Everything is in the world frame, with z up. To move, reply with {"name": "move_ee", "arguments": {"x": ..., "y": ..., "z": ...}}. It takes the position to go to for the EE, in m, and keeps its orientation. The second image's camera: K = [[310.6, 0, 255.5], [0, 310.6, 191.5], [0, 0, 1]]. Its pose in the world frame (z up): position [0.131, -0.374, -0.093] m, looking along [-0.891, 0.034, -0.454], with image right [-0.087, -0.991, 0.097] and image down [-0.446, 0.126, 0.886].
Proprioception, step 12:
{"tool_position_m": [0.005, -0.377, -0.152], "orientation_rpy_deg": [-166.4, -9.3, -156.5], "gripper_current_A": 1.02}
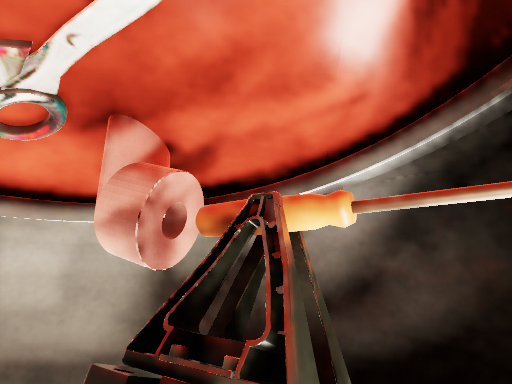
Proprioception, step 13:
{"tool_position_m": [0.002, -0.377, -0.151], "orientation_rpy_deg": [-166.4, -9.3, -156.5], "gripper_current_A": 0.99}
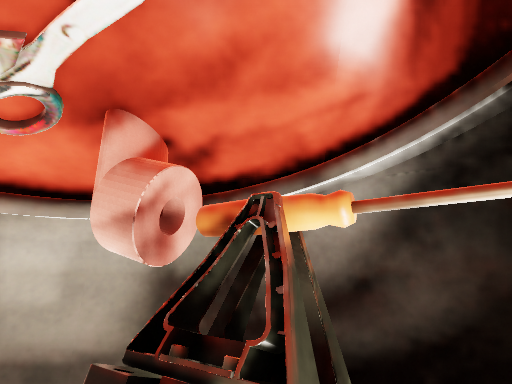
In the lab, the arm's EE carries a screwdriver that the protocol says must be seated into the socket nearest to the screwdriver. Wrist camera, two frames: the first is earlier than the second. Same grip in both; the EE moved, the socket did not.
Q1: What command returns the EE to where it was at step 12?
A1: {"name": "move_ee", "arguments": {"x": 0.005, "y": -0.377, "z": -0.152}}

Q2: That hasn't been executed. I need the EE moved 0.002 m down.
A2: {"name": "move_ee", "arguments": {"x": 0.002, "y": -0.377, "z": -0.153}}
